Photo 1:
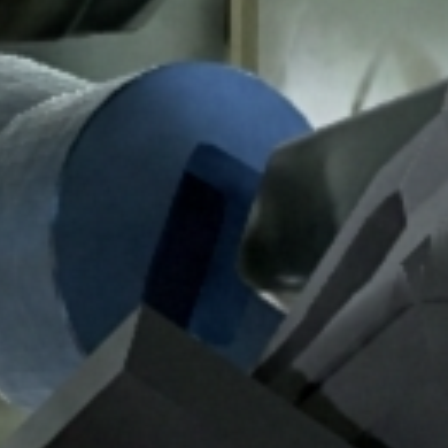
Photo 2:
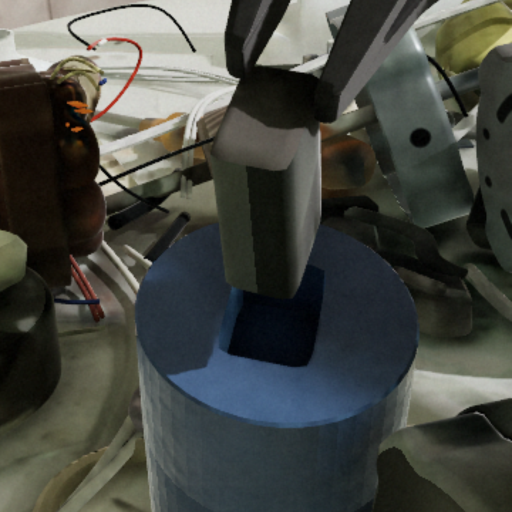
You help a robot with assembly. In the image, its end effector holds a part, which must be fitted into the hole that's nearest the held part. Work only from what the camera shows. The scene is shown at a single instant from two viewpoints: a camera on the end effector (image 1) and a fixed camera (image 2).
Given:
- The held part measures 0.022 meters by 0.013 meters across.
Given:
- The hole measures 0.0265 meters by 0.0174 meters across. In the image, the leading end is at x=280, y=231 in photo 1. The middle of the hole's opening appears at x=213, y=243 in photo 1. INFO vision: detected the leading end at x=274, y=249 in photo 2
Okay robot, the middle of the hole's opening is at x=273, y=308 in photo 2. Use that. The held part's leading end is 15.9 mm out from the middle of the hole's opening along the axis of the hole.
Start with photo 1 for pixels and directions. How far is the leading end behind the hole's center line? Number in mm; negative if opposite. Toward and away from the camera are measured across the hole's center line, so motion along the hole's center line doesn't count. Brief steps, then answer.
Photo 1: leading end at x=280, y=231, hole at x=213, y=243
Photo 2: leading end at x=274, y=249, hole at x=273, y=308
Let g be the gap along the axis, d the offset away from photo 1's camera, and s the offset downward in photo 1
s ≈ -0.3 mm
In photo 1 it looks 9.3 mm out along the axis: 0.58 g + 0.82 d = 9.3
In photo 2 it looks 10.6 mm out along the axis: 0.68 g - 0.3 d + 0.67 s = 10.6
Solving: g = 15.9 mm, d = 0.1 mm
=> 0.1
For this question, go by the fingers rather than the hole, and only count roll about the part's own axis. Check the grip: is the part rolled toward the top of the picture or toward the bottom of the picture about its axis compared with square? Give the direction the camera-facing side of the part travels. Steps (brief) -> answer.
Across its leading end, its midline runs from x=247, y=205 to x=312, y=255
Square in the fingers, that would run from x=248, y=202 to x=311, y=259
So it's rolled about 5° toward the bottom of the picture
=> down
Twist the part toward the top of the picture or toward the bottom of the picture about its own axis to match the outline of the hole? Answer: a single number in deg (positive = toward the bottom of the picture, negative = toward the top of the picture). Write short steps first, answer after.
Across its leading end, its midline runs from x=247, y=205 to x=312, y=255
Matched to the hole, that would run from x=245, y=210 to x=314, y=251
So it's rolled about 6° toward the top of the picture
=> 6
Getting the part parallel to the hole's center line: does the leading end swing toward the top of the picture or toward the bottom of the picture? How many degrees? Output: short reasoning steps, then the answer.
Leading end at x=280, y=231
10 mm back along its center line: x=330, y=213
If it were straight, that would be at x=325, y=224
The difference has a component of 9.6 px toward the top of the picture
At about 7.61 px/mm, that's 9.6 / 7.61 = 1.3 mm
Its tail end leans asin(1.3 / 10) = 7° that way, so its leading end points toward the bottom of the picture
=> 7° up
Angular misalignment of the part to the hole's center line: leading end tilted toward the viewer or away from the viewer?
toward
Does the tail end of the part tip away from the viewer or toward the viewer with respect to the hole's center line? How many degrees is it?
7° away
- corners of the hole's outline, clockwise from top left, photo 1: x=196, y=134, x=285, y=187, x=231, y=354, x=136, y=303
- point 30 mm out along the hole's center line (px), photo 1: x=344, y=223
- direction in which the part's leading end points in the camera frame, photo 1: [-0.67, 0.35, 0.65]
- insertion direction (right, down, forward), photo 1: [-0.61, 0.23, 0.76]
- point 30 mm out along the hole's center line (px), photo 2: x=277, y=189
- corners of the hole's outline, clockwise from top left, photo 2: x=241, y=253, x=328, y=267, x=309, y=370, x=213, y=351
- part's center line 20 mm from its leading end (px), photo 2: x=270, y=177
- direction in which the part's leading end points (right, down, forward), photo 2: [0.18, 0.72, 0.67]
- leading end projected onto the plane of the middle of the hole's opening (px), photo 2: x=272, y=309
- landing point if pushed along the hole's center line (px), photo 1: x=214, y=241
